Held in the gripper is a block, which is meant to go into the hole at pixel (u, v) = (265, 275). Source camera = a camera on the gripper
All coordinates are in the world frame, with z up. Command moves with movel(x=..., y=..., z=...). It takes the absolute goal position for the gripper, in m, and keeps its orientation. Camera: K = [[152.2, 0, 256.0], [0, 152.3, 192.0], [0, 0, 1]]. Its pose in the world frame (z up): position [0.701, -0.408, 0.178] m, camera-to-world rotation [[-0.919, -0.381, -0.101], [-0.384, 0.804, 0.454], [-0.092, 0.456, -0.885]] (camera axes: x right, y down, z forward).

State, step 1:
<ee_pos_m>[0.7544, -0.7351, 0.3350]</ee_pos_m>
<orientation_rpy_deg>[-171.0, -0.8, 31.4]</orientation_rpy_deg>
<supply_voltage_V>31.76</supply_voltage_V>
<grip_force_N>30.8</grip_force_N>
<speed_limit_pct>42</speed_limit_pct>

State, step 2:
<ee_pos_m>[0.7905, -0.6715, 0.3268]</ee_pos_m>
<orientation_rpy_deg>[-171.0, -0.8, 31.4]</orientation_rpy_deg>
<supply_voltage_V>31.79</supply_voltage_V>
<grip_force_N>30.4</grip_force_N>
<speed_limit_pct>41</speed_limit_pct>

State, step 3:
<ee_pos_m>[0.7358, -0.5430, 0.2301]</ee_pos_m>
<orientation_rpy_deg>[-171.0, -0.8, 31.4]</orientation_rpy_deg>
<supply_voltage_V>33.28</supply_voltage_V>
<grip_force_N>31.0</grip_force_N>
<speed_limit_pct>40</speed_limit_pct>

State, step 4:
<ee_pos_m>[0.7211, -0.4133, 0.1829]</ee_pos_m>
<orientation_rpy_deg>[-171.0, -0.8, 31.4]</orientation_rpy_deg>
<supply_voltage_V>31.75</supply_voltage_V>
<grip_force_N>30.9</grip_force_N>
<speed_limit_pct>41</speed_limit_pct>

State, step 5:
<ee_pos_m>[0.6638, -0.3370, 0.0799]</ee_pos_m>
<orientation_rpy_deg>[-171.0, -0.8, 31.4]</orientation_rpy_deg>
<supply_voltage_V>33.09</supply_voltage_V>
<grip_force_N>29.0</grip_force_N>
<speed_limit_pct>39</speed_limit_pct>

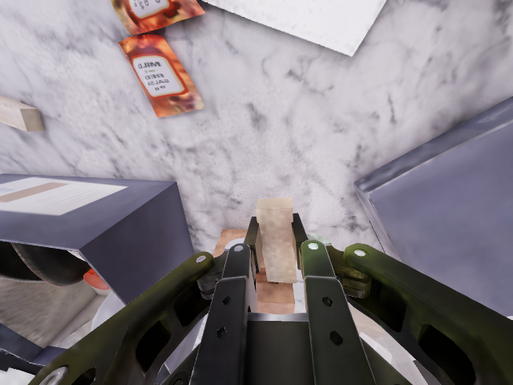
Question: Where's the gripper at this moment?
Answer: [0.6638, -0.3370, 0.0799]
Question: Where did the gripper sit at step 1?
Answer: [0.7544, -0.7351, 0.3350]
